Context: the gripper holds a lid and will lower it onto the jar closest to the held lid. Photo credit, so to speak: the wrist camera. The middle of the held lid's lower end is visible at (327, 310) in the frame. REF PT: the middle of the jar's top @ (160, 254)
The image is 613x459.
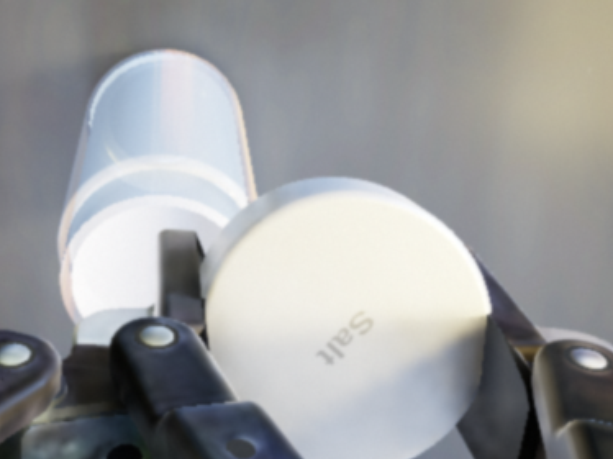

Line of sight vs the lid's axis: 21 deg
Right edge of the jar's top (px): (261, 244)
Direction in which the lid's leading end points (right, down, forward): [0.01, -0.14, 0.99]
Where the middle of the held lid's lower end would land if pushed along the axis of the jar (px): (298, 201)
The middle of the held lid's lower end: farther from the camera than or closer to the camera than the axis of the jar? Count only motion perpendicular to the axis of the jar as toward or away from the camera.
Closer
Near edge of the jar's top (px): (146, 163)
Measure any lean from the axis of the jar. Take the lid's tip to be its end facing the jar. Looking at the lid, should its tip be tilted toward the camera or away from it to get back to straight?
toward
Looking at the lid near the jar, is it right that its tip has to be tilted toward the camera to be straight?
Yes
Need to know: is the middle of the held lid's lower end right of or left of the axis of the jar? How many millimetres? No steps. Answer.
29.1 mm right
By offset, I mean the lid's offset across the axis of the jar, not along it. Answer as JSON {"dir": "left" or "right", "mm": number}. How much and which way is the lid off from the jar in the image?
{"dir": "right", "mm": 29.1}
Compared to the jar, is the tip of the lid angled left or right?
Left.
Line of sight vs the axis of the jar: 31 deg
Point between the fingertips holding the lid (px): (306, 278)
